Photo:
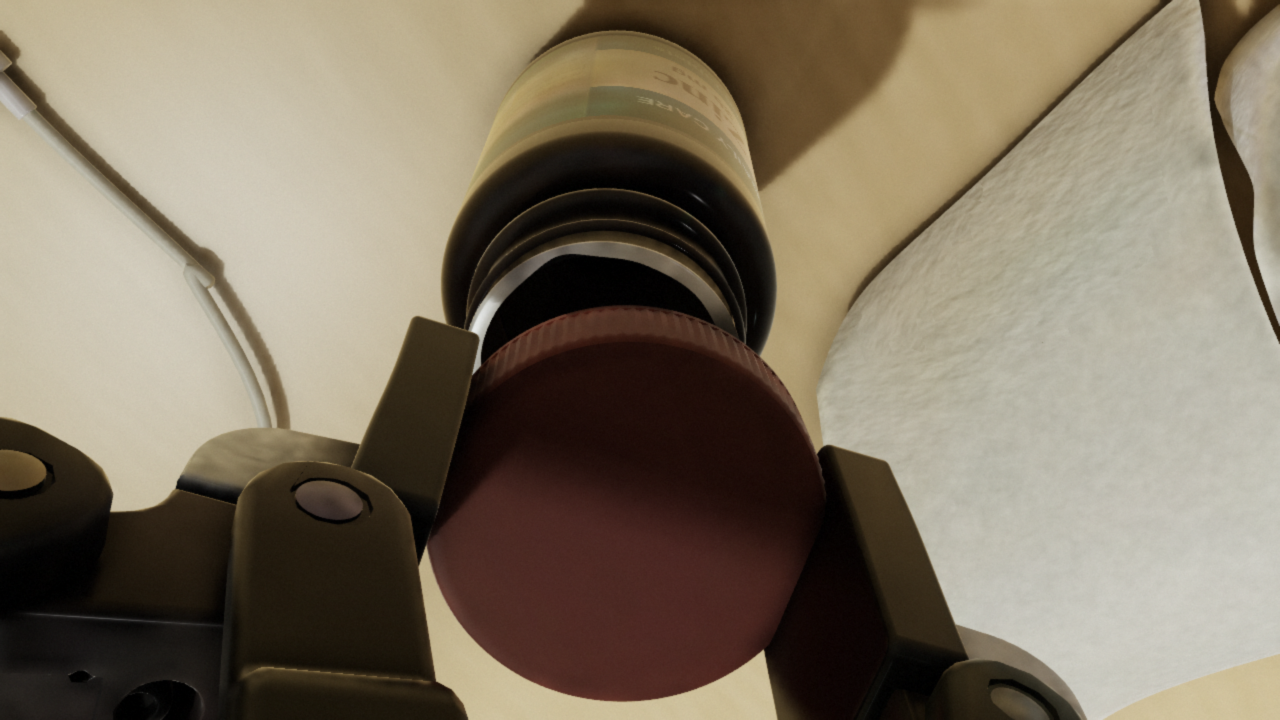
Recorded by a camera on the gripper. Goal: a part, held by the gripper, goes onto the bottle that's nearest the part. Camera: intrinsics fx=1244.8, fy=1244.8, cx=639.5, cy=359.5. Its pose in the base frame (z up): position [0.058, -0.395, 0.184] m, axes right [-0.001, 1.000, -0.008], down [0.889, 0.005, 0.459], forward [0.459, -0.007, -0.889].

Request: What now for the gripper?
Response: Tilt the part's rear end 3° left and 9° to the far side, pivoting on its leading end. Shift the part 3.1 mm left and 1.2 mm to the near side. Then slide it straight on.
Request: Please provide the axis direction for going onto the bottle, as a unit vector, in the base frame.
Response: [0.00, 0.00, -1.00]
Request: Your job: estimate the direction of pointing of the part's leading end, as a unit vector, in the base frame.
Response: [0.15, -0.05, -0.99]
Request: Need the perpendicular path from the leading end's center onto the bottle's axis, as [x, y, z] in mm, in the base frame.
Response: [-1.4, -3.1, 0.0]
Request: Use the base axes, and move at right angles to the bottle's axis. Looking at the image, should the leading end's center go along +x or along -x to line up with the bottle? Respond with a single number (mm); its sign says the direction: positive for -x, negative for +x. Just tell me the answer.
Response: +1.4
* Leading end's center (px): (624, 486)
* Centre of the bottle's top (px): (602, 373)
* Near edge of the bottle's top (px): (609, 241)
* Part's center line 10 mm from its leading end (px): (627, 527)
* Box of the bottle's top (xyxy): [465, 243, 743, 492]
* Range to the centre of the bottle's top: 15.5 cm
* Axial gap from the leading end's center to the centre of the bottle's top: 23.4 mm
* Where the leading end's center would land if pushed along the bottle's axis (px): (627, 383)
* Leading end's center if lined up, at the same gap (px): (595, 475)
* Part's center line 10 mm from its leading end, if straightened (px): (622, 540)
